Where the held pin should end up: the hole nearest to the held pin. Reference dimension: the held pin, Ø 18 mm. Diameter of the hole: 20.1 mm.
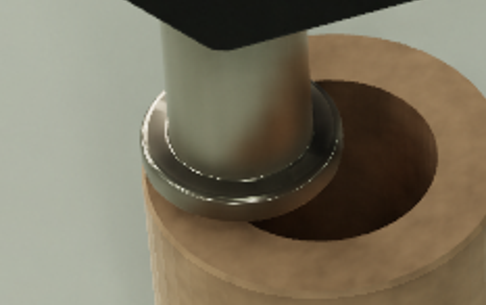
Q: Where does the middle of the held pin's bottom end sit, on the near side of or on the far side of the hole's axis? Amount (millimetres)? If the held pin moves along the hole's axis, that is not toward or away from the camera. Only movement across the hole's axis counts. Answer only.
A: Far side, 1 mm
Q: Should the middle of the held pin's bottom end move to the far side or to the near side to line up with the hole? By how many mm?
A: Near side, 1 mm
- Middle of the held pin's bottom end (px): x=242, y=152
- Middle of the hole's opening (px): x=324, y=159
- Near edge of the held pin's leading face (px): x=247, y=225
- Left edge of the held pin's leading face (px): x=141, y=159
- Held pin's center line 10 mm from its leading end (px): x=236, y=72
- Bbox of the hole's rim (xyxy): [211, 80, 438, 241]
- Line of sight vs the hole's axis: 45 deg
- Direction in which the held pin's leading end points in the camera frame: [0.06, 0.69, 0.72]
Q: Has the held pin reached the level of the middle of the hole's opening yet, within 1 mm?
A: Yes
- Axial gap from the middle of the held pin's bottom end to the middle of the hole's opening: 0 mm
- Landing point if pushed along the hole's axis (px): x=242, y=154
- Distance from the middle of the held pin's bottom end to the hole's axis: 7 mm
